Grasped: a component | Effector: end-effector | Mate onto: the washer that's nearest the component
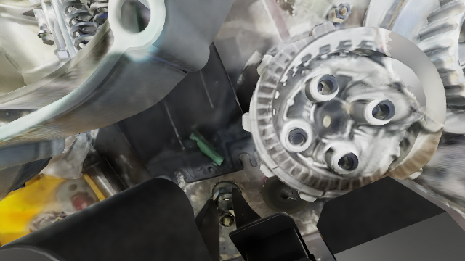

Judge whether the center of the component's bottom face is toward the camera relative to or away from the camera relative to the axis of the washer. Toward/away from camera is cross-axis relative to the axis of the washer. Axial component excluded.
toward
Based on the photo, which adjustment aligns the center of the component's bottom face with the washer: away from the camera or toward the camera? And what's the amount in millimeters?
away, 3.4 mm
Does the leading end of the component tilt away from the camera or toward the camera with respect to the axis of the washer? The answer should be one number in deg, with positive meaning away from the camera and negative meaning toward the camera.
-11
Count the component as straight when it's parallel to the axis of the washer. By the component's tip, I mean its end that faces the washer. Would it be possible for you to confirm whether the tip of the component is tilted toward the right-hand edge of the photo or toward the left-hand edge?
It is tilted toward the left-hand edge.
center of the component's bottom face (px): (225, 195)
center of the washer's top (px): (226, 194)
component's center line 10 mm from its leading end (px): (226, 204)
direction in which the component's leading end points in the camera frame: [-0.10, -0.42, 0.90]
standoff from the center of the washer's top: 6.3 mm
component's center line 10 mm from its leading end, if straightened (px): (224, 201)
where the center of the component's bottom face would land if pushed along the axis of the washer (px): (227, 191)
